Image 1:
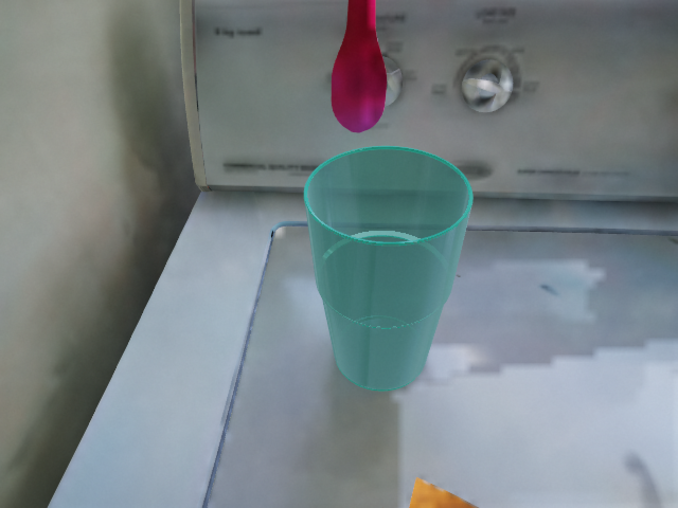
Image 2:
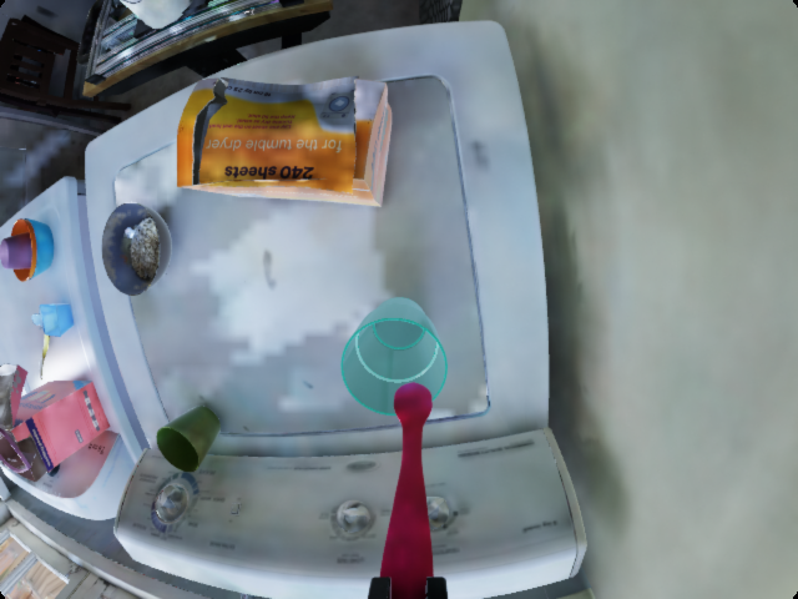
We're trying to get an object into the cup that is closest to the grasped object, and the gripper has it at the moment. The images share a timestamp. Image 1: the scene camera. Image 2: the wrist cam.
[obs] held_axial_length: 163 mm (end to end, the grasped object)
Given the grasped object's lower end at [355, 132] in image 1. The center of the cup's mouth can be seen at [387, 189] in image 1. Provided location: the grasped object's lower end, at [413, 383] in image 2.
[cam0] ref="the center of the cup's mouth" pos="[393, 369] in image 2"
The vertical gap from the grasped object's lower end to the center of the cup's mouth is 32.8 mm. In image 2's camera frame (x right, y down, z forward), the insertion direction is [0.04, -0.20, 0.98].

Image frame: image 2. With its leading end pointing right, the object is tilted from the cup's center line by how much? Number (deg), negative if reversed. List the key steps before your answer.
Leading end at [413, 383]
50 mm back along its center line: [412, 429]
If it were straight, that would be at [413, 420]
The difference has a component of 0.9 px left
At about 1.73 px/mm, that's 0.9 / 1.73 = 0.5 mm
Its back end leans asin(0.5 / 50) = 1° that way, so its leading end points right
Answer: 1
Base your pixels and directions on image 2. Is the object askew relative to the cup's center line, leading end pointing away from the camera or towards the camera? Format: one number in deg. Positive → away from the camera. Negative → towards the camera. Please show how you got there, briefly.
Leading end at [413, 383]
50 mm back along its center line: [412, 429]
If it were straight, that would be at [413, 420]
The difference has a component of 9.0 px away from the camera
At about 1.44 px/mm, that's 9.0 / 1.44 = 6.2 mm
Its back end leans asin(6.2 / 50) = 7° that way, so its leading end points towards the camera
Answer: -7
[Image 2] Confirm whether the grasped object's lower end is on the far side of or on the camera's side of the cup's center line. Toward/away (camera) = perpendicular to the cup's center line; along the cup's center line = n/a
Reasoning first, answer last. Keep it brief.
Image 2: leading end at [413, 383], cup at [393, 369]
Image 1: leading end at [355, 132], cup at [387, 189]
Let g be the gap along the axis, d the offset away from image 2's camera, and s the offset to the right in image 2
s ≈ 15.5 mm
In image 2 it looks 7.9 mm out along the axis: 0.4 g + 0.92 d - 0.06 s = 7.9
In image 1 it looks 25.9 mm out along the axis: 0.82 g + 0.57 d + 0.11 s = 25.9
Solving: g = 32.7 mm, d = -4.6 mm
Answer: camera's side
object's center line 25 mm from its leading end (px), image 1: [358, 78]
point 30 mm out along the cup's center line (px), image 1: [389, 136]
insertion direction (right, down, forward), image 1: [0.02, 0.73, 0.68]
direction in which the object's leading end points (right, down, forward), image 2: [0.05, -0.32, 0.95]
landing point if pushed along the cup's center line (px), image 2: [413, 365]
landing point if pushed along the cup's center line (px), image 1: [355, 189]
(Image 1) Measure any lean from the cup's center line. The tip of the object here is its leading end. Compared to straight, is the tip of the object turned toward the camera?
Yes
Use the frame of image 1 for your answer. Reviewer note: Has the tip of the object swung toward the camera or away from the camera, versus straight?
The tip has swung 7° toward the camera.
